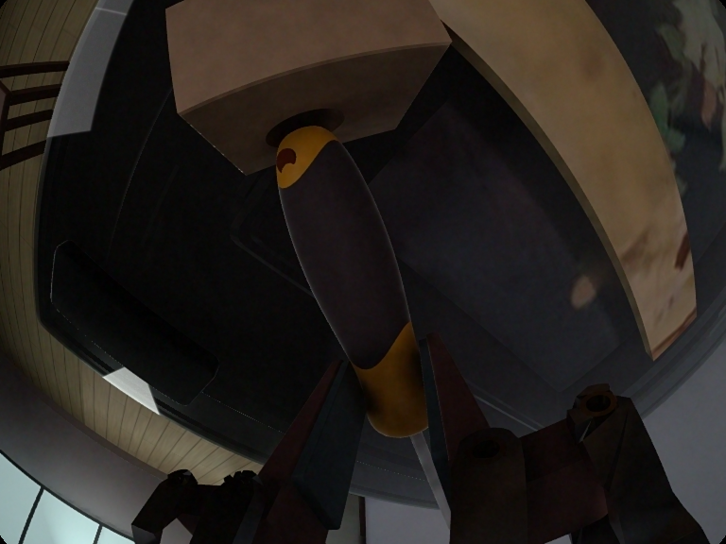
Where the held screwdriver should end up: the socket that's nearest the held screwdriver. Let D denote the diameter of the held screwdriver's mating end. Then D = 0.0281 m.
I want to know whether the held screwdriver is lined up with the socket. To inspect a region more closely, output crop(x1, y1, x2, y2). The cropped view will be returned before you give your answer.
crop(130, 40, 470, 380)
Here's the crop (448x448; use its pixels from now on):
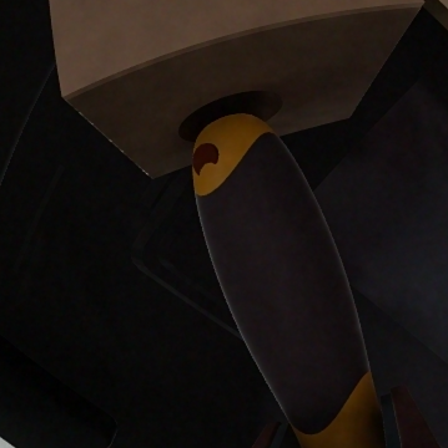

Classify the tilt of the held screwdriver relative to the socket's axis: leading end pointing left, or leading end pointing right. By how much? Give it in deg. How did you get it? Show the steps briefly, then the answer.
Leading end at [224, 123]
50 mm back along its center line: [292, 303]
If it were straight, that would be at [286, 305]
The difference has a component of 6.5 px right
At about 4.01 px/mm, that's 6.5 / 4.01 = 1.6 mm
Its back end leans asin(1.6 / 50) = 2° that way, so its leading end points left
Answer: Left, 2°

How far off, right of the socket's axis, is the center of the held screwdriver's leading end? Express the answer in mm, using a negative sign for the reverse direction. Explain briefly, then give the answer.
Leading end at [224, 123], socket at [231, 118]
Gap along the axis ≈ 1.5 mm
Pushed straight in, it lands at [223, 118]
Its miss has a component of 7.6 px left
Scale that way ≈ 3.85 px/mm
Offset = 7.6 / 3.85 = 2.0 mm
Answer: -2.0

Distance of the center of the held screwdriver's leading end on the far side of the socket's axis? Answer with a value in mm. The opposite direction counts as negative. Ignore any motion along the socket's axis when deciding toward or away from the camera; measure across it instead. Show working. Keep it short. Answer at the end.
Leading end at [224, 123], socket at [231, 118]
Gap along the axis ≈ 1.5 mm
Pushed straight in, it lands at [223, 118]
Its miss has a component of 2.5 px toward the camera
Scale that way ≈ 1.38 px/mm
Offset = 2.5 / 1.38 = 1.8 mm
Answer: -1.8
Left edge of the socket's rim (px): [179, 136]
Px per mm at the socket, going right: 3.8
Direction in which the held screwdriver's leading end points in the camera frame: [-0.35, -0.93, -0.11]
